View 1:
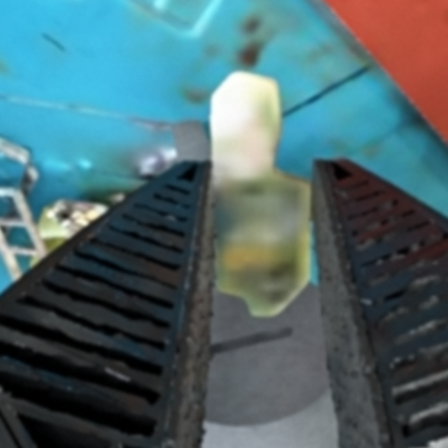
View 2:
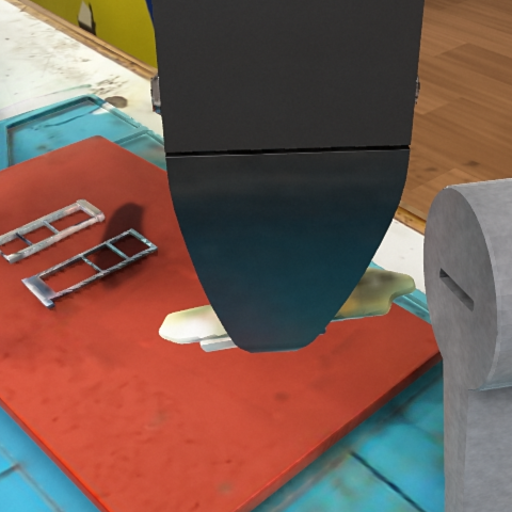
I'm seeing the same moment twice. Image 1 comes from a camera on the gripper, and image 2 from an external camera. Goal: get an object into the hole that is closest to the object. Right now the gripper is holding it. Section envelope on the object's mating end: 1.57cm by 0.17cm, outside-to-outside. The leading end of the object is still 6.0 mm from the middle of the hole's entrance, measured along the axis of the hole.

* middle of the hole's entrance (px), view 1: (247,341)
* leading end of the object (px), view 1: (269,315)
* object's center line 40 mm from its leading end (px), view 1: (235,106)
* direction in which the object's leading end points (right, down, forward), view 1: [0.15, 0.80, 0.58]
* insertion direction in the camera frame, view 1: [0.14, 0.74, 0.66]
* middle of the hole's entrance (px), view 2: (455,289)
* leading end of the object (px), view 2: (414,281)
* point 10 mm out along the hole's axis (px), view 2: (399,296)
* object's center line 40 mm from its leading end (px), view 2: (192,332)
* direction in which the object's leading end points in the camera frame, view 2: [0.97, -0.22, 0.08]
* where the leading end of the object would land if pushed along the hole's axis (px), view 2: (447,276)
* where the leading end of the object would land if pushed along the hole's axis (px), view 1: (272,338)

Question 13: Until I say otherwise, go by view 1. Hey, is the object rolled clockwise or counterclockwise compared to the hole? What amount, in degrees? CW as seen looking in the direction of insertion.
clockwise, 8°

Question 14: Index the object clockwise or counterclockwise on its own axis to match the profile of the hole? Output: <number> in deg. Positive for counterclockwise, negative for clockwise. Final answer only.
8

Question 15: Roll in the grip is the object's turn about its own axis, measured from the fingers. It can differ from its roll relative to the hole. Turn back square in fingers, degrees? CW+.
+3°

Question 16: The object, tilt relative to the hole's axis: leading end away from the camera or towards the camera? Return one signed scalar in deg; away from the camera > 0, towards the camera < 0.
-6

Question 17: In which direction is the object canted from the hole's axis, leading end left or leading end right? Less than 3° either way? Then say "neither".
neither
